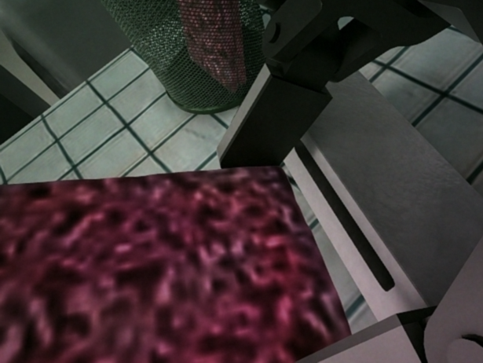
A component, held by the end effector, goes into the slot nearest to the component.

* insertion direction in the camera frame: [0.90, -0.17, 0.40]
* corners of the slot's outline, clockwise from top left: [298, 136], [397, 285], [385, 293], [293, 148]
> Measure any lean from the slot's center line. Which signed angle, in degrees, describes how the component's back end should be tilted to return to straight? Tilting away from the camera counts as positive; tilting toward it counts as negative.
-4°
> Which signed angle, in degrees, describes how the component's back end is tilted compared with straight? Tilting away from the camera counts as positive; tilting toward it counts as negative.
+4°
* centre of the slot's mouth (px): [336, 204]
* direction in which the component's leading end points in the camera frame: [0.95, -0.09, 0.31]
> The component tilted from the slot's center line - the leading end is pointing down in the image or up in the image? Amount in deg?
down, 6 degrees
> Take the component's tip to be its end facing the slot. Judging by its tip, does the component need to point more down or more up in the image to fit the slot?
up
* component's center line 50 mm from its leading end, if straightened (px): [141, 292]
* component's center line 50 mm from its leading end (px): [138, 269]
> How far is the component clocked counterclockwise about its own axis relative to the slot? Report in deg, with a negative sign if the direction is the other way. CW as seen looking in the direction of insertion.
1
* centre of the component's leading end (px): [312, 239]
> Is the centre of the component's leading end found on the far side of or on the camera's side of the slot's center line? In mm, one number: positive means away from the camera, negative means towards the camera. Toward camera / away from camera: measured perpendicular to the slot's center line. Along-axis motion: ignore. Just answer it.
-6
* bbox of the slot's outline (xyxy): [293, 136, 397, 293]
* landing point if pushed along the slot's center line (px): [355, 226]
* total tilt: 8 degrees
